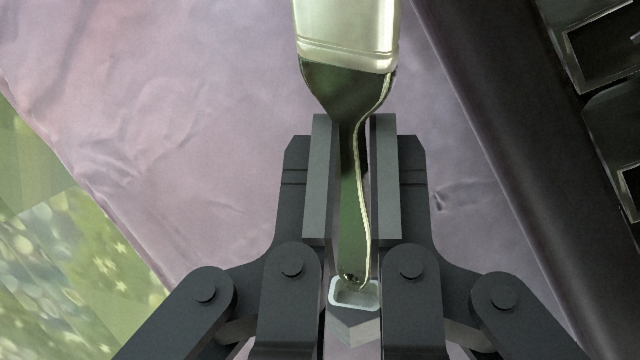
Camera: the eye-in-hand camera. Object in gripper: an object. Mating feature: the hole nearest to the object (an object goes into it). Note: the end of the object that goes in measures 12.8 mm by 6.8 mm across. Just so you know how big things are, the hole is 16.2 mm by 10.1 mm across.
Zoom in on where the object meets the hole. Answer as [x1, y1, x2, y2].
[300, 200, 430, 330]
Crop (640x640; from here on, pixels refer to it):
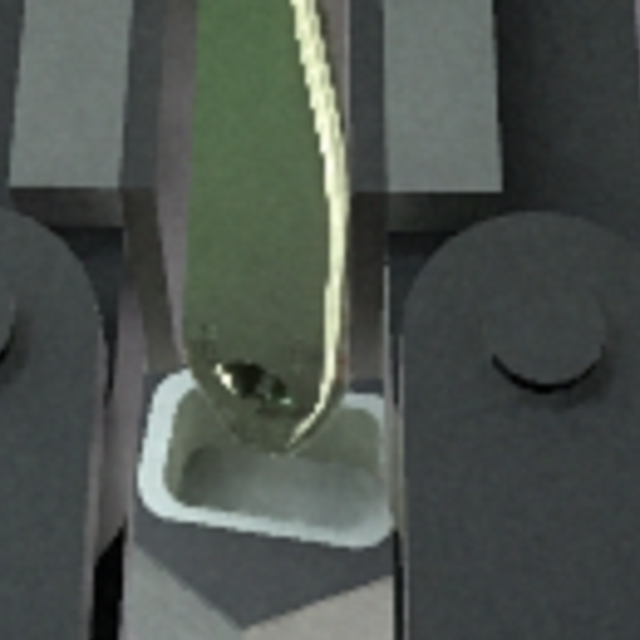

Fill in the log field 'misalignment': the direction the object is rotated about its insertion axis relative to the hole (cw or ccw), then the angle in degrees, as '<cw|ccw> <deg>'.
cw 11.0

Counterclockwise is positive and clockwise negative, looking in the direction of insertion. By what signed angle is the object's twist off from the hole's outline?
-11.0°

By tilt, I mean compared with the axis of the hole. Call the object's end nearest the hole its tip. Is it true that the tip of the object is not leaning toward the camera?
No

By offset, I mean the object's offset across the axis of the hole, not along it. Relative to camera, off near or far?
Far

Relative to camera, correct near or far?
Near

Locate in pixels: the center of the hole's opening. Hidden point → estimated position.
[273, 456]

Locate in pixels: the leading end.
[274, 419]

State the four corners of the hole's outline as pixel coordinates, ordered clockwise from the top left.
[180, 380], [386, 411], [368, 534], [157, 501]

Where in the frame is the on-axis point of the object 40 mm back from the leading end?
[261, 116]

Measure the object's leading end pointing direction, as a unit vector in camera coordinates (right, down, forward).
[0.07, 0.64, 0.77]

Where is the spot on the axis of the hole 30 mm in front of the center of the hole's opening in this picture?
[265, 276]

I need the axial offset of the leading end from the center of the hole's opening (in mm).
2.5 mm

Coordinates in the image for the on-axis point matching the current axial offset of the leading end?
[272, 443]

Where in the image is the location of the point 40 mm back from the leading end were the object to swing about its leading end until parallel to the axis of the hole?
[264, 159]

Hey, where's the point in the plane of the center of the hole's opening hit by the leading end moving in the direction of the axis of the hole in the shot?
[274, 432]
